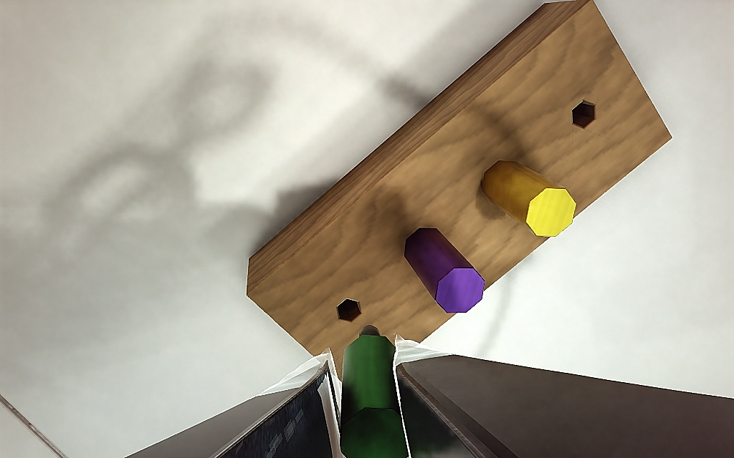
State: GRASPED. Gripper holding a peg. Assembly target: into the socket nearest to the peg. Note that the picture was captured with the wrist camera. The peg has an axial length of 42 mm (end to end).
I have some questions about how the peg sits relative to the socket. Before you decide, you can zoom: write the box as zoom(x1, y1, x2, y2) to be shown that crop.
zoom(330, 220, 540, 430)
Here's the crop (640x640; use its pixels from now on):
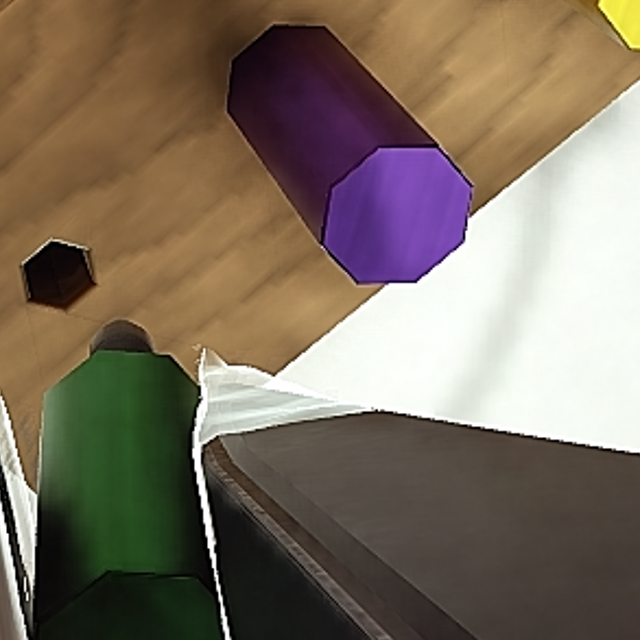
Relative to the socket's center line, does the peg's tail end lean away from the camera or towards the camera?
Towards
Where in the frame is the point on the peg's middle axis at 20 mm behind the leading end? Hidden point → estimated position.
(128, 458)
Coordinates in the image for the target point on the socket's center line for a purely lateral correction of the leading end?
(99, 411)
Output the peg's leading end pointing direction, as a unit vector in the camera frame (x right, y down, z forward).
[-0.02, -0.23, 0.97]
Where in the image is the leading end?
(120, 328)
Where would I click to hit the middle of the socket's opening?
(59, 276)
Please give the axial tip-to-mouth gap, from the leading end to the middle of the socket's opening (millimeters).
22
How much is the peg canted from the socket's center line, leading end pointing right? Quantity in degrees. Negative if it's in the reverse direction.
+6
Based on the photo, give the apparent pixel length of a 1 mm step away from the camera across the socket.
10.2
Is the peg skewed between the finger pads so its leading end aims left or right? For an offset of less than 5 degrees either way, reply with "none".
none
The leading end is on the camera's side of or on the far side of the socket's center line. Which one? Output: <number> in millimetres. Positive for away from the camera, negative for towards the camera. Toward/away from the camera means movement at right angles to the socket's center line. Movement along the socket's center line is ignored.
-6
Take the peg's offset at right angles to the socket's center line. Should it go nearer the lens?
No
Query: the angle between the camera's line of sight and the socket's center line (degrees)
29
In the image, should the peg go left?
Yes
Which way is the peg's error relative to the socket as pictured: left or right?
Right
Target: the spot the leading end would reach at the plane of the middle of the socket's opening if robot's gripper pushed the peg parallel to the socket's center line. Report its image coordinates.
(76, 203)
